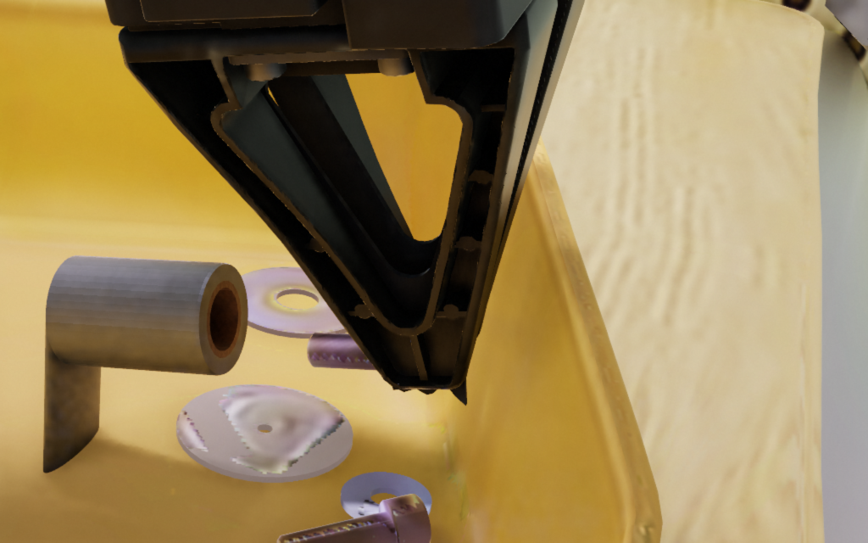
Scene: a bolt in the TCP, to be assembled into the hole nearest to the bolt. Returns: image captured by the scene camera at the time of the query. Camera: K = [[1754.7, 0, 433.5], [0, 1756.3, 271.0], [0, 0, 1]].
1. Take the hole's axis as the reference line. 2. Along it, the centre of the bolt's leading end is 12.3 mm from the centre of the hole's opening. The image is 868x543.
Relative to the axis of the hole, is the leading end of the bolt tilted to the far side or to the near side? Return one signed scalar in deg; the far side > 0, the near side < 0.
-1.1
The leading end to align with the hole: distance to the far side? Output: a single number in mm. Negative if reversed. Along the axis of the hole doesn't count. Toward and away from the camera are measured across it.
-10.6
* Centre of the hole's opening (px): (224, 319)
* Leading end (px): (312, 349)
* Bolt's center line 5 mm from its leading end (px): (338, 350)
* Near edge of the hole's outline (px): (209, 318)
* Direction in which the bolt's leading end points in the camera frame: [-0.95, -0.03, 0.31]
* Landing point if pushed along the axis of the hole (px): (248, 345)
